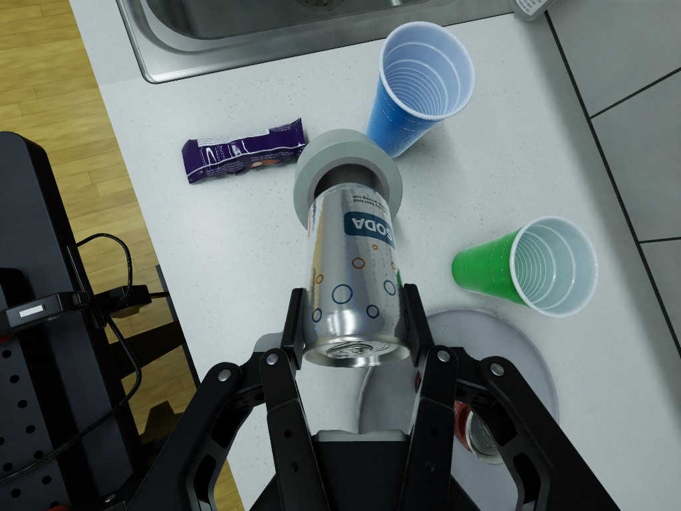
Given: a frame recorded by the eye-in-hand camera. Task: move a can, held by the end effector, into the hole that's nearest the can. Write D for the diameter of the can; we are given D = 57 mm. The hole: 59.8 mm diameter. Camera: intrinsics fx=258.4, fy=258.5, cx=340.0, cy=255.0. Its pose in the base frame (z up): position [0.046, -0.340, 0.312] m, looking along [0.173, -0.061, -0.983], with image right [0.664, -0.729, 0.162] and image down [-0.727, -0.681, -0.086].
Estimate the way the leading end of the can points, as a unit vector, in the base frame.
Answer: [0.68, 0.54, -0.49]
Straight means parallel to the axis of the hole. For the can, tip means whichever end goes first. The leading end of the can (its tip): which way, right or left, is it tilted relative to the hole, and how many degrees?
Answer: Right, 11°
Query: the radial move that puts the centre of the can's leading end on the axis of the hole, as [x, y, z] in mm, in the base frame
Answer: [0.1, -7.7, -4.1]
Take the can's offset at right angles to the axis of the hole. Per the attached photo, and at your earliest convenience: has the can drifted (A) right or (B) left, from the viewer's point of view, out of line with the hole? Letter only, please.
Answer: B
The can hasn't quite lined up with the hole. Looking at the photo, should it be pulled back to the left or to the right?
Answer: It should be pulled back to the right.
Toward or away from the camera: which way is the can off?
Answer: Toward the camera
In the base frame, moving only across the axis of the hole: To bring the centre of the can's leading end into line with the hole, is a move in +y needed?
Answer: no
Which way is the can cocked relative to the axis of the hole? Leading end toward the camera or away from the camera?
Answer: toward
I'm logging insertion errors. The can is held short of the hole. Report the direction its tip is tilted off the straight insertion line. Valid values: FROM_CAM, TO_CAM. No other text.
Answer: TO_CAM
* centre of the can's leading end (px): (348, 207)
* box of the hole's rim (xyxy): [313, 163, 383, 230]
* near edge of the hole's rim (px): (337, 166)
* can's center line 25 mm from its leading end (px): (349, 233)
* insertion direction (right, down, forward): [-0.12, -0.57, 0.81]
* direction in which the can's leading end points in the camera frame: [-0.02, -0.82, 0.57]
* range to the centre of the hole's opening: 22.4 cm
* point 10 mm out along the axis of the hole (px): (350, 204)
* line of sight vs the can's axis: 45 degrees
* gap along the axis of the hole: 30.3 mm
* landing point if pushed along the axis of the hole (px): (343, 191)
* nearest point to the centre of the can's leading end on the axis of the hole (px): (354, 215)
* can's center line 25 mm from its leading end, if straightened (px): (353, 222)
